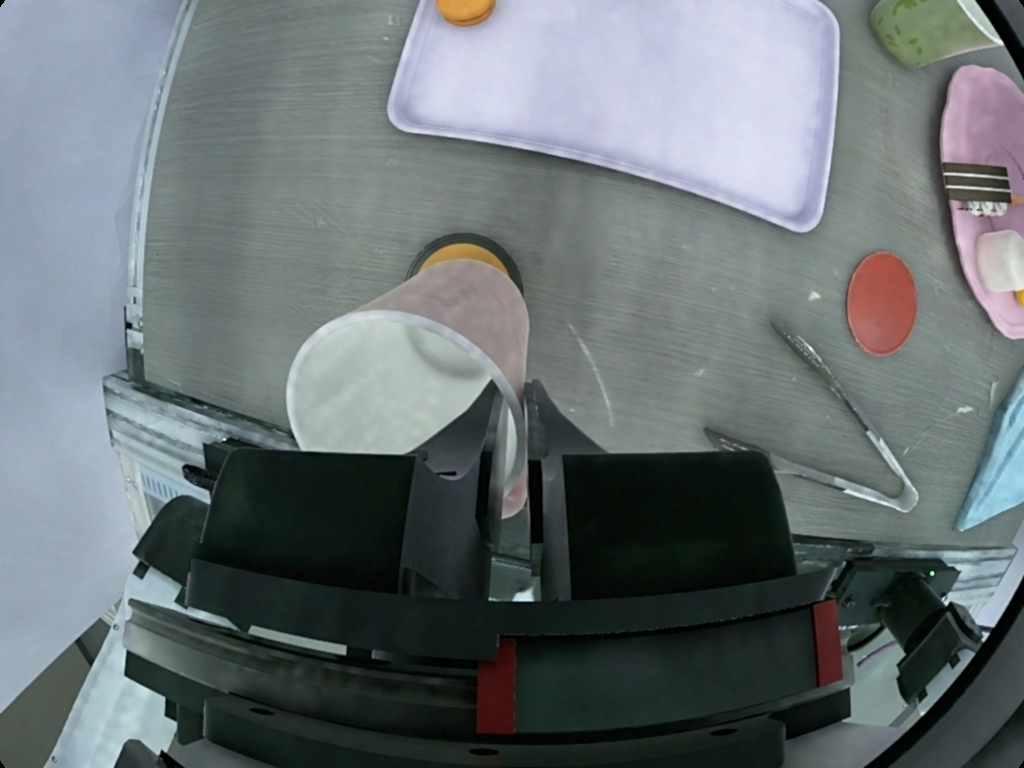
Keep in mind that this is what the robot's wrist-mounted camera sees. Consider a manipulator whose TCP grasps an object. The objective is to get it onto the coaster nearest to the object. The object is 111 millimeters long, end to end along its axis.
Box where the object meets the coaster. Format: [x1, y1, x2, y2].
[310, 120, 650, 460]
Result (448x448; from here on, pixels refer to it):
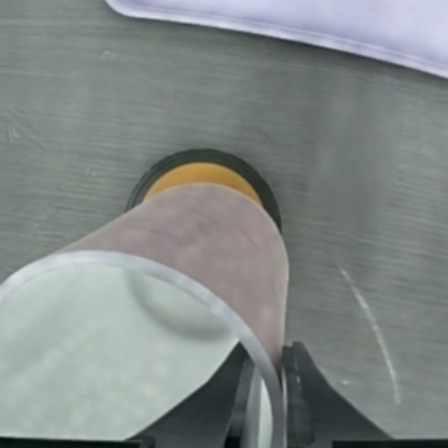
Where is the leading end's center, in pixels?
[205, 261]
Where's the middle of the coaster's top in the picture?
[200, 229]
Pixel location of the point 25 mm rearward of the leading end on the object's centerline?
[191, 284]
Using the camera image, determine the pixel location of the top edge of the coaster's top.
[199, 147]
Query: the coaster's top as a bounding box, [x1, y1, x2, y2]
[123, 147, 281, 308]
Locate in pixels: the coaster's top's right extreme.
[282, 229]
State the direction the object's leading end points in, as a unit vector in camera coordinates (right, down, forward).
[0.11, -0.47, 0.87]
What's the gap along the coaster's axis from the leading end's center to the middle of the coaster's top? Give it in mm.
Unclear from nearly end-on: about 36 to 67 mm. A look from the side would help.
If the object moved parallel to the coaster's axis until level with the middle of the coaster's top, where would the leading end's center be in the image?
[230, 248]
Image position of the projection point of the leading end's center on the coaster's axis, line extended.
[168, 238]
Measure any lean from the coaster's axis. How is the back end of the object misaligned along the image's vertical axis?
Tilted down
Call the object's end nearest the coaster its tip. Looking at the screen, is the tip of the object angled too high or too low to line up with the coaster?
Too high
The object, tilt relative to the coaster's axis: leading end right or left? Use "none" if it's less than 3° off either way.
none
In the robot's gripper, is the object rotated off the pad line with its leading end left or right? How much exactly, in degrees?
5° right
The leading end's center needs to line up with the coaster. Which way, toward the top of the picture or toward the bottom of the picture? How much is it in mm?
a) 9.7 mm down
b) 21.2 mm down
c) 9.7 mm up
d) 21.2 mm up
c
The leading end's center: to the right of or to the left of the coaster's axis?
Right
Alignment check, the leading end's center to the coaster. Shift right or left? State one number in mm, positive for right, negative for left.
-15.6
